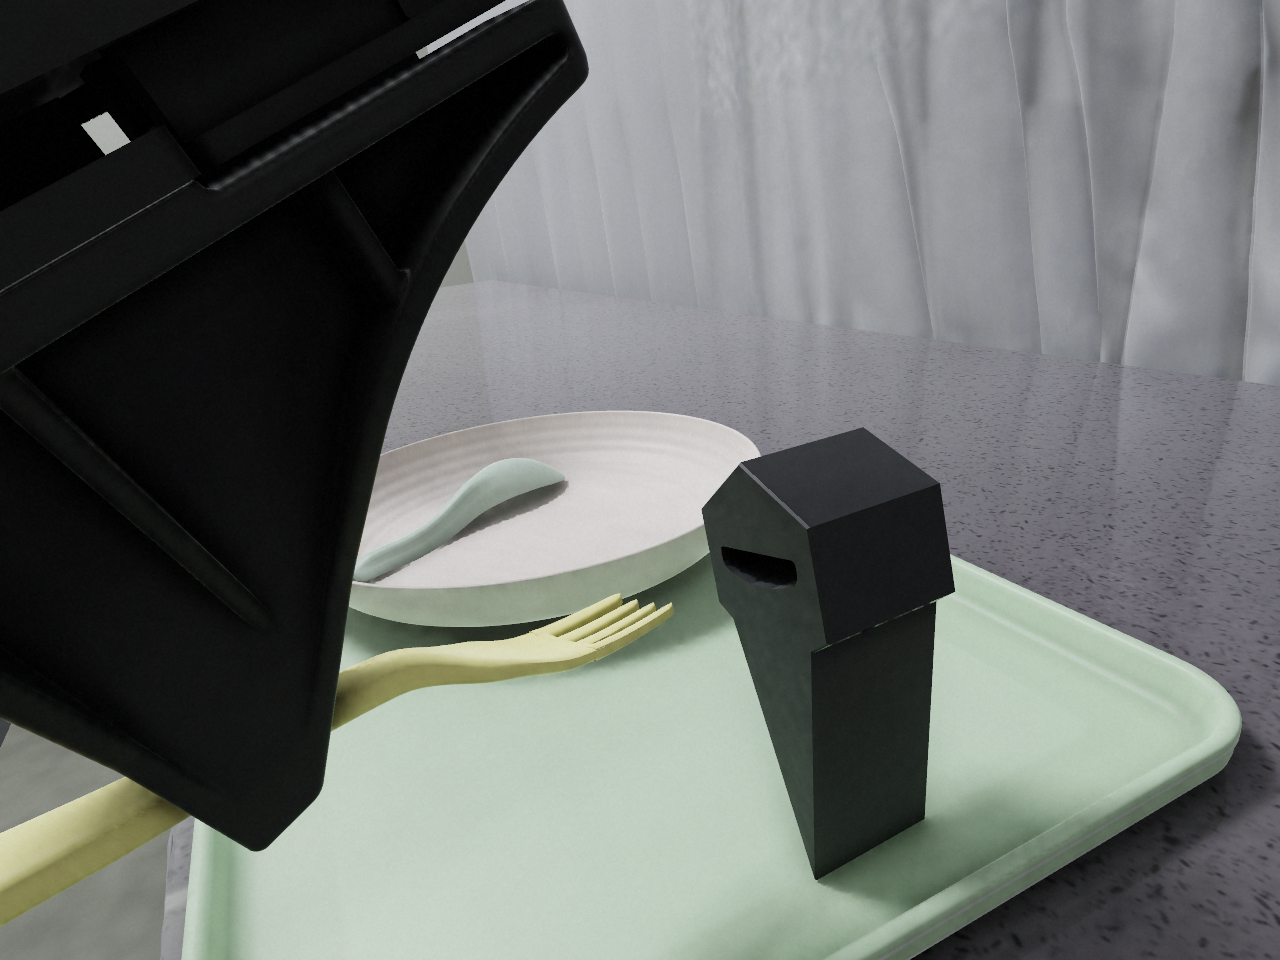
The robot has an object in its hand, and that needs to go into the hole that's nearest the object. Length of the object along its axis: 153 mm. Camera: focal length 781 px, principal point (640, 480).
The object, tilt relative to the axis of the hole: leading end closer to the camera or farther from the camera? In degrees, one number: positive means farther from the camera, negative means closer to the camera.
12
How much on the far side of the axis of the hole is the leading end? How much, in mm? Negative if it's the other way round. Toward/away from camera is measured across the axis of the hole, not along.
14.0
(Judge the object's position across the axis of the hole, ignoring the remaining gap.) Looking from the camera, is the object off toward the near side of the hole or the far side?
Far side
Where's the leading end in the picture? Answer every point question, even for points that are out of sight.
(646, 604)
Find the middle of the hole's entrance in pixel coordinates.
(757, 569)
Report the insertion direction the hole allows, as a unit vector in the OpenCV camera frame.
[0.88, -0.25, 0.40]
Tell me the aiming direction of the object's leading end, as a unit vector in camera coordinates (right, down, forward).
[0.75, -0.31, 0.59]
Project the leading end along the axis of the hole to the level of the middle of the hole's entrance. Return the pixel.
(727, 575)
